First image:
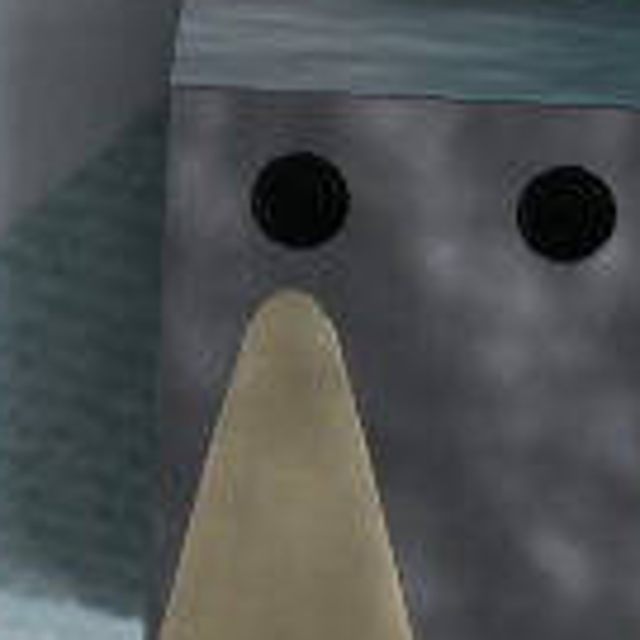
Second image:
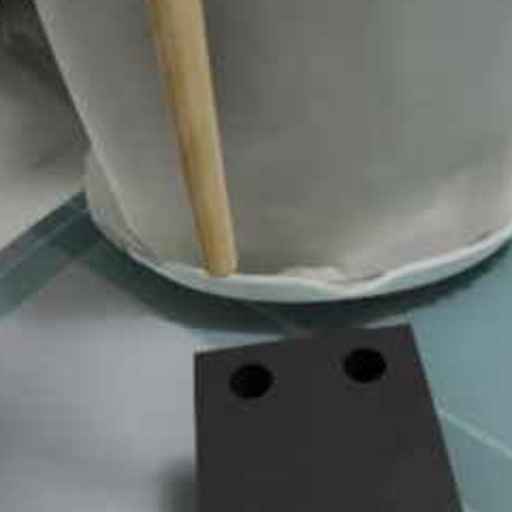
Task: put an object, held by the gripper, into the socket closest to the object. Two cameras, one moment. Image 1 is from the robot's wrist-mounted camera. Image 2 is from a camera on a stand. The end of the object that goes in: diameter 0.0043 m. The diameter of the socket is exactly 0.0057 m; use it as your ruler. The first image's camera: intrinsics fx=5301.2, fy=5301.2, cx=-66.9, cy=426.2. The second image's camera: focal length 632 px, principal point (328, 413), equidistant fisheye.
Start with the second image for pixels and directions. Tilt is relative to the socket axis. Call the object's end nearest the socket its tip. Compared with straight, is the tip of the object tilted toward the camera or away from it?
The tip is tilted 12.4° toward the camera.

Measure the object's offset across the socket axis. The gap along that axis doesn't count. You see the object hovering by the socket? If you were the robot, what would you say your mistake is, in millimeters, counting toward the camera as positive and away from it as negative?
+2 mm

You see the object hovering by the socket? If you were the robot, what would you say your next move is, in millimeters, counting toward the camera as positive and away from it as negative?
-2 mm

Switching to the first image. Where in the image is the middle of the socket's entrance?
(300, 201)

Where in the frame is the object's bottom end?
(290, 321)

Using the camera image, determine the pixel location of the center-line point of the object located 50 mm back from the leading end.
(290, 369)

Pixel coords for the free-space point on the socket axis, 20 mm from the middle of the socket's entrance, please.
(296, 289)

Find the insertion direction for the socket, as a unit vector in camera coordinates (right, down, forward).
[0.08, -0.28, 0.96]

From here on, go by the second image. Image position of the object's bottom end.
(222, 273)

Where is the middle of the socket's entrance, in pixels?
(250, 380)

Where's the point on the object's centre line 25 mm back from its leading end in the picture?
(179, 35)

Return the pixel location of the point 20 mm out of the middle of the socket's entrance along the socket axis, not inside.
(225, 269)

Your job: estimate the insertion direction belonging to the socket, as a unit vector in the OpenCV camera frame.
[0.04, 0.55, 0.83]

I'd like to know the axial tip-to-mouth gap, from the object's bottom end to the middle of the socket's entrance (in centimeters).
2.1 cm

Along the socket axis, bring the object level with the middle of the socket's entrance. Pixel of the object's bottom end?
(249, 390)

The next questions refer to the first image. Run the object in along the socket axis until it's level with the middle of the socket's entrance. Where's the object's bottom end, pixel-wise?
(294, 227)
